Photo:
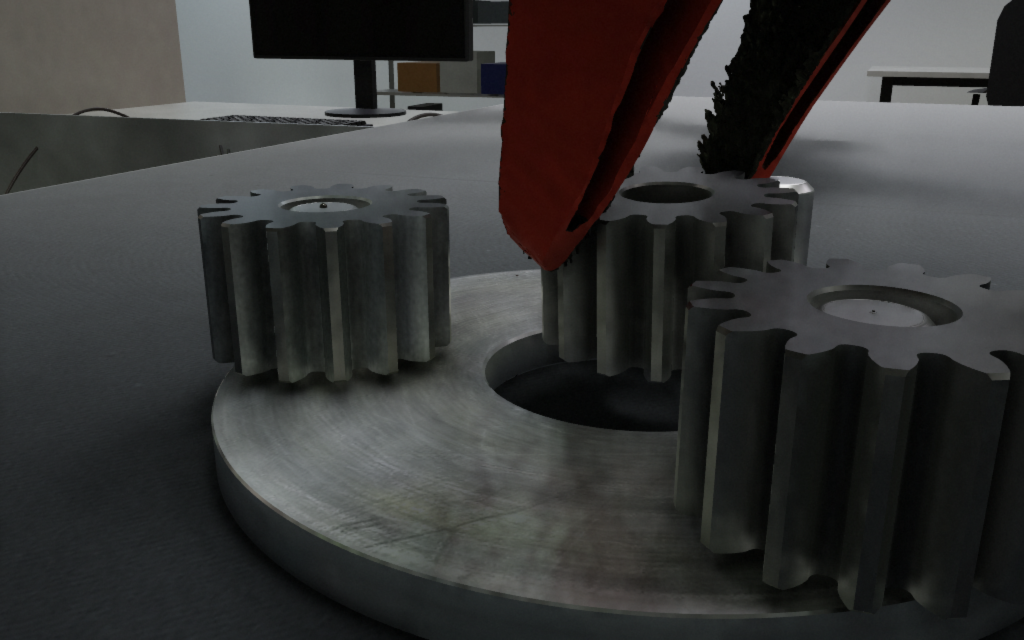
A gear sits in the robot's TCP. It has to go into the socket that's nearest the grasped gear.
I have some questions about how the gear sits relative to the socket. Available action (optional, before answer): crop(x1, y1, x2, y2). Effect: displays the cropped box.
crop(300, 50, 890, 640)
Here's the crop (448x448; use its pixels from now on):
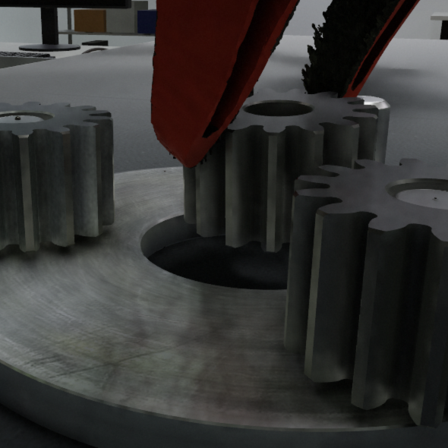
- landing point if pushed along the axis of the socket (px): (274, 232)

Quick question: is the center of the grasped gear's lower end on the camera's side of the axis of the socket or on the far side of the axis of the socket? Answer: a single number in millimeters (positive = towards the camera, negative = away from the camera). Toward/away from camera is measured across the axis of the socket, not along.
-7
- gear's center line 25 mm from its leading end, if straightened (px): (281, 107)
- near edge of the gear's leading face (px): (275, 253)

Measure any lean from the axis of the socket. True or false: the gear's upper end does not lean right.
true

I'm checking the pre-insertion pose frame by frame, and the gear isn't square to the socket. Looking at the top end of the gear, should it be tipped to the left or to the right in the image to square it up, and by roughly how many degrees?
To the right, about 2°
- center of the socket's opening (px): (252, 241)

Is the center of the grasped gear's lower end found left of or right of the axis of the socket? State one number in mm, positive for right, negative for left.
5

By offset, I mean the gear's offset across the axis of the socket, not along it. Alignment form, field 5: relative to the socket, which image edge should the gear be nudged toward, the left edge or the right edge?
Left edge

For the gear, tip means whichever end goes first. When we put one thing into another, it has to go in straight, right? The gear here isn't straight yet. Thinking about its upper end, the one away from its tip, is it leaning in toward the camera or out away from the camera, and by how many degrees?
In toward the camera, 4 degrees.

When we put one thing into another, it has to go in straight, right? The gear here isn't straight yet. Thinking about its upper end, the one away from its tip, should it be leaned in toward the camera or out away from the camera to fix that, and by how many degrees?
Out away from the camera, 4 degrees.
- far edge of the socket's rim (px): (255, 207)
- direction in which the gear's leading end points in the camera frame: [0.04, 0.93, 0.36]
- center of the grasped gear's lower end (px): (275, 214)
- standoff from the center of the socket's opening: 4 mm
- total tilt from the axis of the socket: 4°
